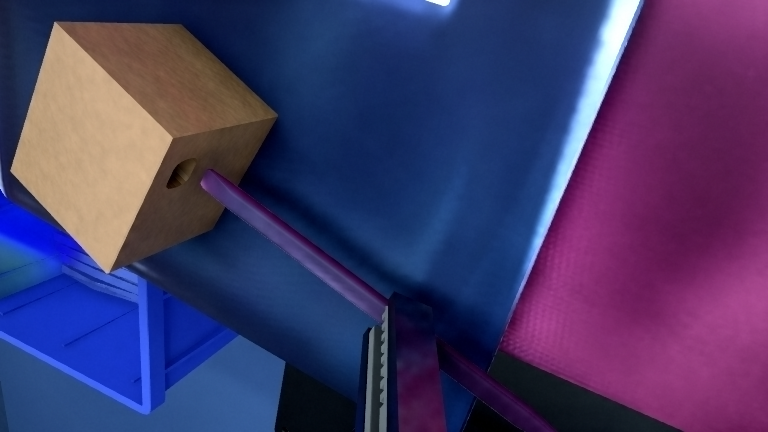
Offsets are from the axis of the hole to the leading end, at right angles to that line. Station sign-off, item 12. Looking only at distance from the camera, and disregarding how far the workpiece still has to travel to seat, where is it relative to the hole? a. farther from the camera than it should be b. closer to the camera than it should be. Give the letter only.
a
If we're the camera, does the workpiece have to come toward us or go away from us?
toward us
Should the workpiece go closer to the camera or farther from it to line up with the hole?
Closer
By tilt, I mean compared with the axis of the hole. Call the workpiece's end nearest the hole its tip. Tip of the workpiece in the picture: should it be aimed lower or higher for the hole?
higher
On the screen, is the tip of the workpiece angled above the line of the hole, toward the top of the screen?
No
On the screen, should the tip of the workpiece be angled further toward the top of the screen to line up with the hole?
Yes
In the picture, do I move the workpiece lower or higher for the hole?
Move it lower in the picture.
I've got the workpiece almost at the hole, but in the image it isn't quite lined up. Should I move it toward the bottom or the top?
bottom
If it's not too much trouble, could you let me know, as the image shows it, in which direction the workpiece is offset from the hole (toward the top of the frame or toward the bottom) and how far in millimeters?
Toward the top of the frame, 4 mm
